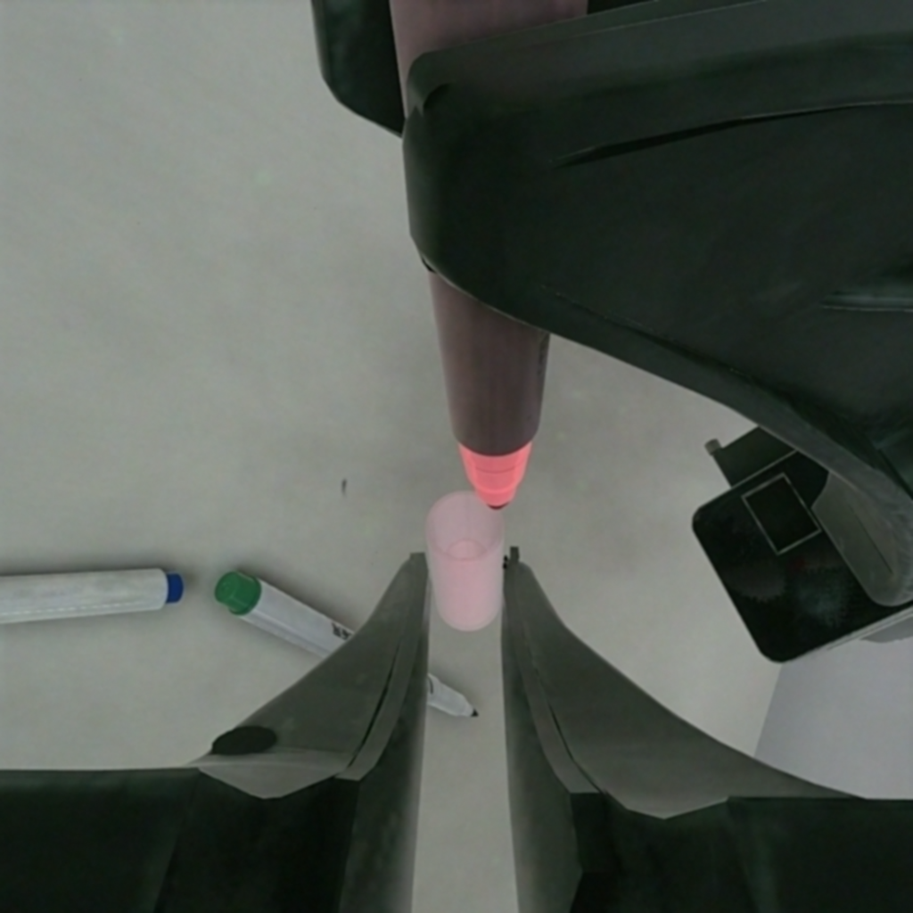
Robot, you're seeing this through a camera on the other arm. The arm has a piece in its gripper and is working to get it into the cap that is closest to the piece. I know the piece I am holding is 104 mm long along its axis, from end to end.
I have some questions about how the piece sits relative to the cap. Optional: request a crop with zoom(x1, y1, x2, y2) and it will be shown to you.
zoom(410, 390, 640, 620)
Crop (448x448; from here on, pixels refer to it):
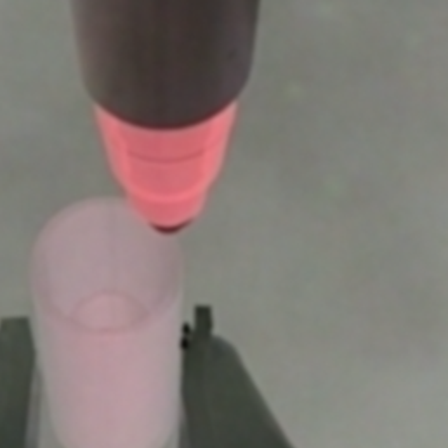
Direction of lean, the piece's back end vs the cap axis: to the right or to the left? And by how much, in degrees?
left, 1.5°
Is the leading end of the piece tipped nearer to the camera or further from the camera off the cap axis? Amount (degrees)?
0.0°
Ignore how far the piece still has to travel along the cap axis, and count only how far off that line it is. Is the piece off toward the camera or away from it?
away
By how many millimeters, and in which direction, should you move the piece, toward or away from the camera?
2.3 mm toward the camera
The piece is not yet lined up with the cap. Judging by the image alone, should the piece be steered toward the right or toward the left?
Toward the left
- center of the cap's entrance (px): (106, 265)
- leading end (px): (170, 223)
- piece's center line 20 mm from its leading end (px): (169, 103)
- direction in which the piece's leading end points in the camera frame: [0.05, 0.47, 0.88]
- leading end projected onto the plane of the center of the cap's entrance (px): (169, 239)
